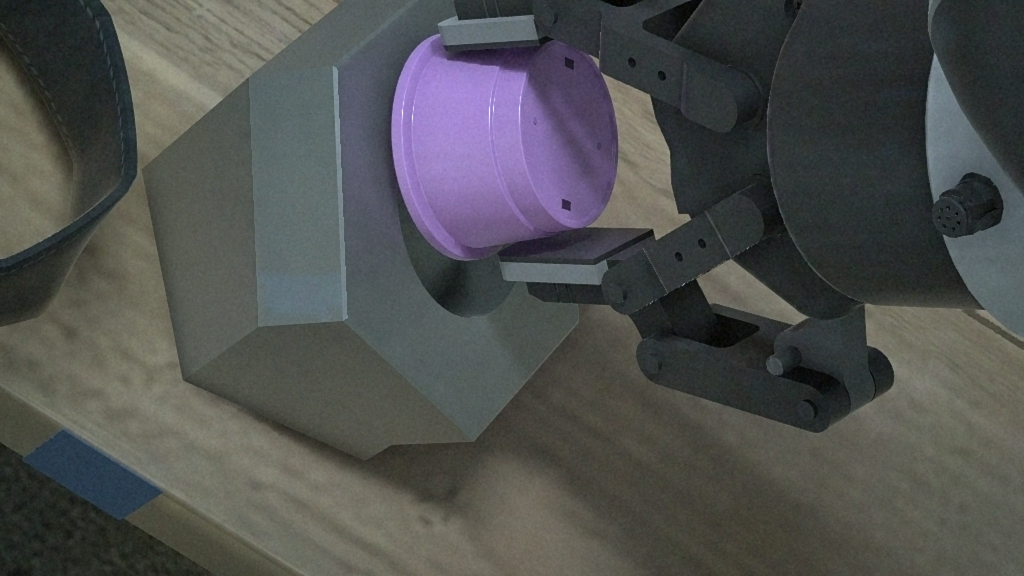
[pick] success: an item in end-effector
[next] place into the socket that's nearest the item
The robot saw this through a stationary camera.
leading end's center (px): [456, 147]
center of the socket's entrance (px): [465, 201]
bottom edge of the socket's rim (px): [477, 317]
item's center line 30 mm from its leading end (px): [556, 135]
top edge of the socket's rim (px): [453, 85]
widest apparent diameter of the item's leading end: 228 px
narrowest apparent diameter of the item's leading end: 124 px
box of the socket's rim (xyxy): [397, 85, 528, 318]
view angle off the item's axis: 57°
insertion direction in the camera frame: [-0.83, 0.06, 0.55]
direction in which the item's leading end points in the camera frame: [-0.84, 0.07, 0.53]
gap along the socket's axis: 4.4 mm
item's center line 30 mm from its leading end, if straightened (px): [555, 136]
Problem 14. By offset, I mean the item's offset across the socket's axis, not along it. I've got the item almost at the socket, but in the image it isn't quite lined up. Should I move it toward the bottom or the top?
bottom
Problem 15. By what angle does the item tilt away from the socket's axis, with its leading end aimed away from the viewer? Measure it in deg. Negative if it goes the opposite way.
-1
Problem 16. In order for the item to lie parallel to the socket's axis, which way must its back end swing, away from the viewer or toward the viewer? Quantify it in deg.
toward, 1°
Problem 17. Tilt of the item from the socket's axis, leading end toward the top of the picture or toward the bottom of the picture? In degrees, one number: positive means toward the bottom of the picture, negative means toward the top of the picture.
0
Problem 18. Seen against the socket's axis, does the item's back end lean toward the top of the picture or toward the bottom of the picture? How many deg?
0°
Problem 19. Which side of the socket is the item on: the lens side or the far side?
the lens side
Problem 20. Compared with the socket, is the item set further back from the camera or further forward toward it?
Further forward
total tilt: 1°
